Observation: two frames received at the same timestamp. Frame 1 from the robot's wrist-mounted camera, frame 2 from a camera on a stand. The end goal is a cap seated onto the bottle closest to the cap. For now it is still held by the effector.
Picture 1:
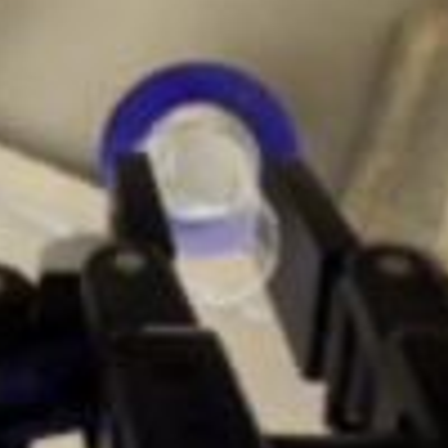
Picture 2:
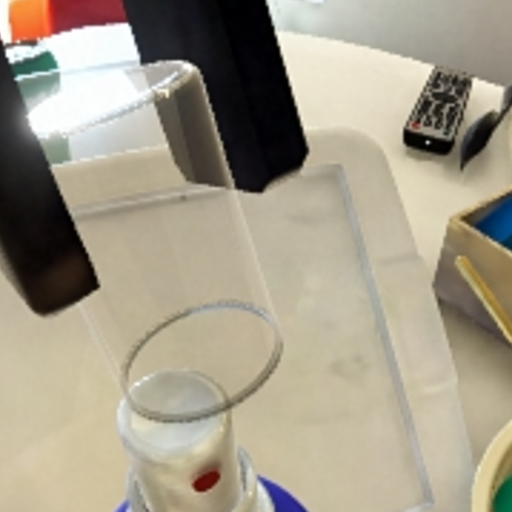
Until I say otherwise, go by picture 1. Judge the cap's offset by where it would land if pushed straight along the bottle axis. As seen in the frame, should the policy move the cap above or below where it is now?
Above

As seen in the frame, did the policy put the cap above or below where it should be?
Below

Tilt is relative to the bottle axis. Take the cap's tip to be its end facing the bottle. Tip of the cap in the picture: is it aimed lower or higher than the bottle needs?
higher

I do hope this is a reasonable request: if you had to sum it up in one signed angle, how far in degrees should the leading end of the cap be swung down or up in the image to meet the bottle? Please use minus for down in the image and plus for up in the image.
-14°

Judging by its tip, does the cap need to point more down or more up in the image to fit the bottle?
down

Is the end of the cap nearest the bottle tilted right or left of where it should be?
left

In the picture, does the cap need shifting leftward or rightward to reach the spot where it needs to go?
It needs shifting rightward.
